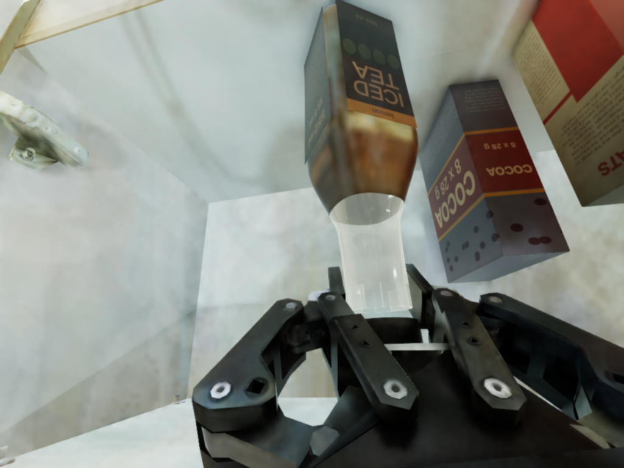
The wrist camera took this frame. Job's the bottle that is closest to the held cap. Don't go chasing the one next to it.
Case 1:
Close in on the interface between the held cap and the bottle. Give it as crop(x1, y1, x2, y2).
crop(320, 260, 440, 380)
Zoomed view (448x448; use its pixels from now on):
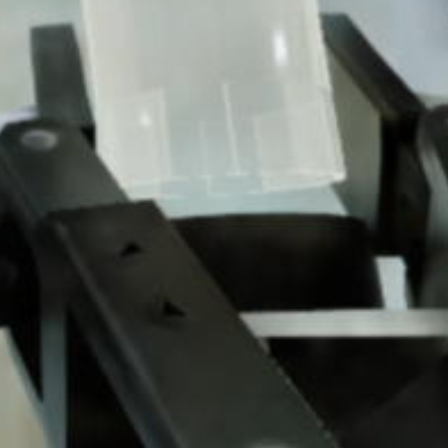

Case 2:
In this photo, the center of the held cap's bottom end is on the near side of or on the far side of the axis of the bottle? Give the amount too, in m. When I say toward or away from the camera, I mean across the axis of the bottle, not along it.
Can't tell exactly from this view: somewhere between 0.0100 m to the near side and 0.0080 m to the far side. A closer look or another angle would help.

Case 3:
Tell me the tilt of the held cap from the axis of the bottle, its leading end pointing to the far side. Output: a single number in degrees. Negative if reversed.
4

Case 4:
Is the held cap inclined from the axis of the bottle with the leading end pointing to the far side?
yes
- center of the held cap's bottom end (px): [220, 232]
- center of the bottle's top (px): [221, 186]
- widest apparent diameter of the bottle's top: 246 px
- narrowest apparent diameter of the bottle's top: 19 px
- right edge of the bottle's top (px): [347, 178]
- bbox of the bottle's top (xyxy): [101, 172, 346, 197]
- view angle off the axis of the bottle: 86°
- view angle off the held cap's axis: 84°
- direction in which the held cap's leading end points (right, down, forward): [-0.02, -0.90, 0.43]
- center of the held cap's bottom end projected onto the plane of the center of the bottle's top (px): [214, 187]
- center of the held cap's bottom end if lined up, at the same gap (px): [227, 232]
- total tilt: 4°
